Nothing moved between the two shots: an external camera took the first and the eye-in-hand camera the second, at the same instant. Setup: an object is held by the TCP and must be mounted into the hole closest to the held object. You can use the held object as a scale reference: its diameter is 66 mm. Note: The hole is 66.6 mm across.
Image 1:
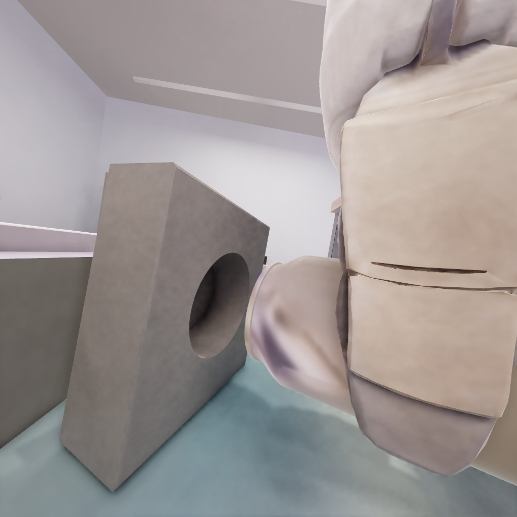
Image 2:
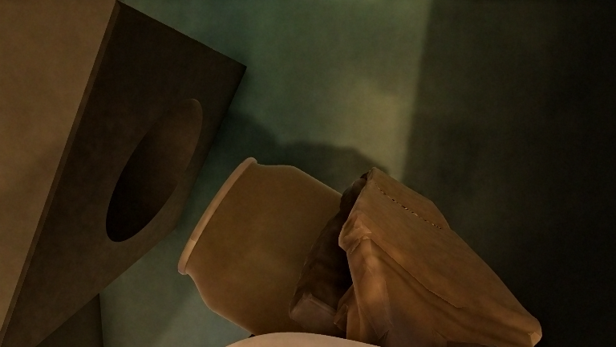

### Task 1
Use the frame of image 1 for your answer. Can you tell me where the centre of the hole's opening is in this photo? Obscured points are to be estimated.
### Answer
(226, 303)
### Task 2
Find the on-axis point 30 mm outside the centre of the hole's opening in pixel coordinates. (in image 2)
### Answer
(225, 201)
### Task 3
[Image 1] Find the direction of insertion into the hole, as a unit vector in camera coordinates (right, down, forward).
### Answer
[-0.91, -0.16, 0.38]
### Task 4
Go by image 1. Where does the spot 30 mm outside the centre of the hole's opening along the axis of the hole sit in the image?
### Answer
(269, 316)
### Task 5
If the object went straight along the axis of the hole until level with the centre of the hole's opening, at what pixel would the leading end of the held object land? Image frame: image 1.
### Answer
(224, 296)
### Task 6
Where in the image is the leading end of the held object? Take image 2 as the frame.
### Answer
(217, 212)
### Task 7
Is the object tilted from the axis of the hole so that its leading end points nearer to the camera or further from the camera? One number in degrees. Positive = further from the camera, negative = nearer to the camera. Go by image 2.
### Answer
0.6
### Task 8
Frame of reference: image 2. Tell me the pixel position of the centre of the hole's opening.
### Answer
(161, 170)
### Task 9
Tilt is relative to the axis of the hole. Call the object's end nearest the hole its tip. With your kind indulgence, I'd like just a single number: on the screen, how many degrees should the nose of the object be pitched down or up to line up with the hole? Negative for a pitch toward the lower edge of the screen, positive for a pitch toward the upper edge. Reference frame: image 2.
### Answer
-4.0°
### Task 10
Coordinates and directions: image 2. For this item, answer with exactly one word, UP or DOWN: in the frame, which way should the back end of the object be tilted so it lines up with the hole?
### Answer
UP
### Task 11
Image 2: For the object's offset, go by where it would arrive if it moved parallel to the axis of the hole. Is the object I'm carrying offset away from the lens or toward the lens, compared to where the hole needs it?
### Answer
It's offset toward the lens.
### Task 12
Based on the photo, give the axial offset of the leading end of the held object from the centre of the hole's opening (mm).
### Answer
29.5
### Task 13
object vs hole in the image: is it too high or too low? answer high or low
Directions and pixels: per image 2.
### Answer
low
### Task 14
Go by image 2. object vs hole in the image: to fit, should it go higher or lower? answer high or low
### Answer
high
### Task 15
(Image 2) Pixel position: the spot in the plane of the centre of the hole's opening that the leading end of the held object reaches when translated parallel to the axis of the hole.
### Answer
(152, 180)
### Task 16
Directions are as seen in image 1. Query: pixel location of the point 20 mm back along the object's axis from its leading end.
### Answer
(302, 317)
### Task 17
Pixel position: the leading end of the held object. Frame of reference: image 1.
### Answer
(268, 308)
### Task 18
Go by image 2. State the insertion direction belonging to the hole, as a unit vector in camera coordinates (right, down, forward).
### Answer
[-0.89, -0.45, -0.05]
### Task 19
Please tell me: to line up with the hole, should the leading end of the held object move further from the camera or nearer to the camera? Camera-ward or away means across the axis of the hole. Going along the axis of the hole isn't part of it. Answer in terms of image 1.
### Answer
Further
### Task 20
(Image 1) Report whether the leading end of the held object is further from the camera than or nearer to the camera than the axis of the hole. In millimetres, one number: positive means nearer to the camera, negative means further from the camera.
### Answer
5.0
